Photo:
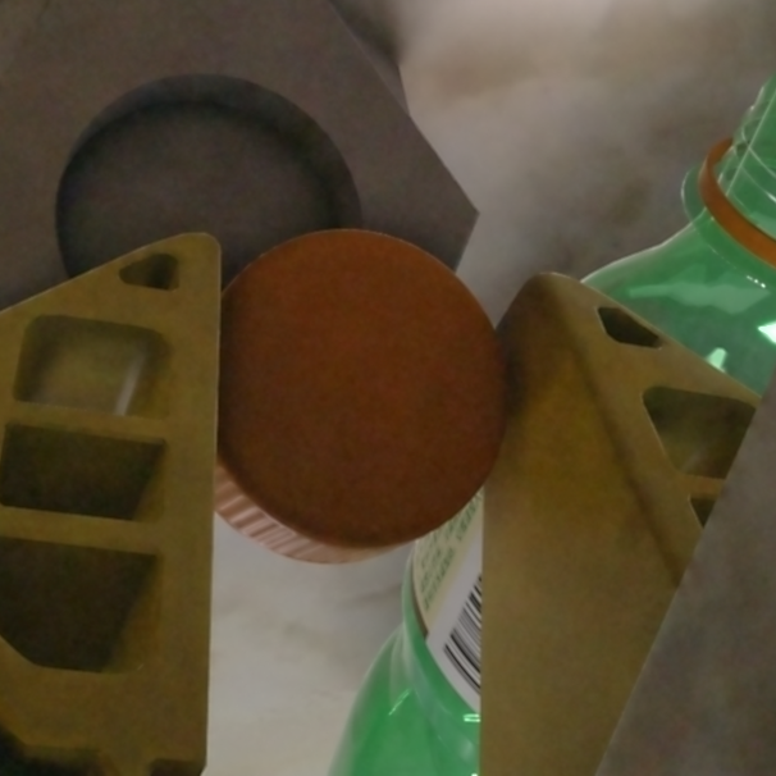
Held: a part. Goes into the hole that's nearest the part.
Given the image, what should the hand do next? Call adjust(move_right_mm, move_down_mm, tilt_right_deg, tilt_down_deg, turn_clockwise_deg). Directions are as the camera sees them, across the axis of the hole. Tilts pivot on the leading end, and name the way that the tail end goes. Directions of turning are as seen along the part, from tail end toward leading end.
adjust(-11.4, -18.5, 1, 0, 0)
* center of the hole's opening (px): [213, 219]
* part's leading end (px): [325, 406]

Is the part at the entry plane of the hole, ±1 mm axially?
yes
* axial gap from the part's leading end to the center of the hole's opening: 1 mm
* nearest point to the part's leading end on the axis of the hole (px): [214, 216]
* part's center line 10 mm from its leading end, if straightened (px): [354, 387]
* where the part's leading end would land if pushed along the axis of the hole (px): [323, 407]
